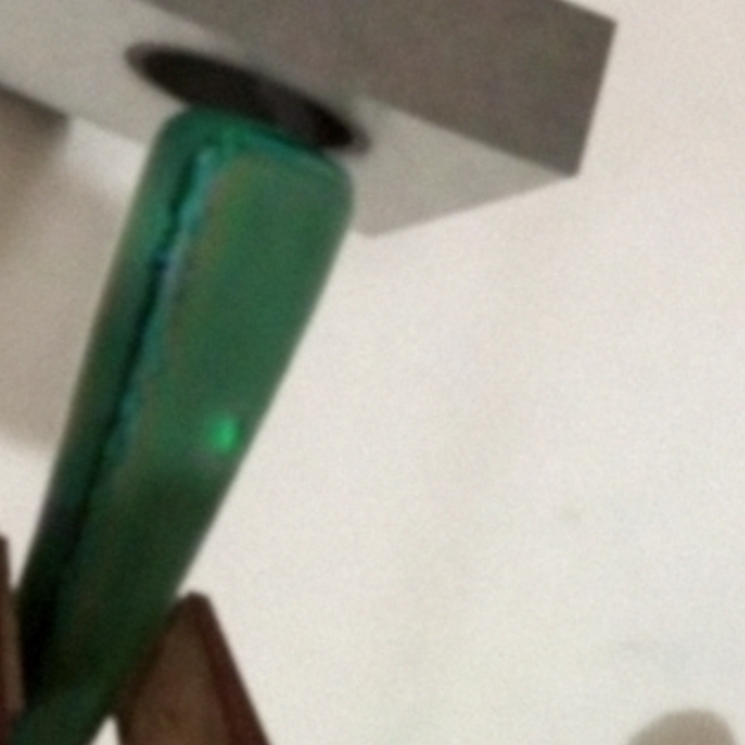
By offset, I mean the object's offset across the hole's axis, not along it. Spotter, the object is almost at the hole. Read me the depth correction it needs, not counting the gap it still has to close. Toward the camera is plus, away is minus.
-8 mm

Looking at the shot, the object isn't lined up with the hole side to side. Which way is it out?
Right
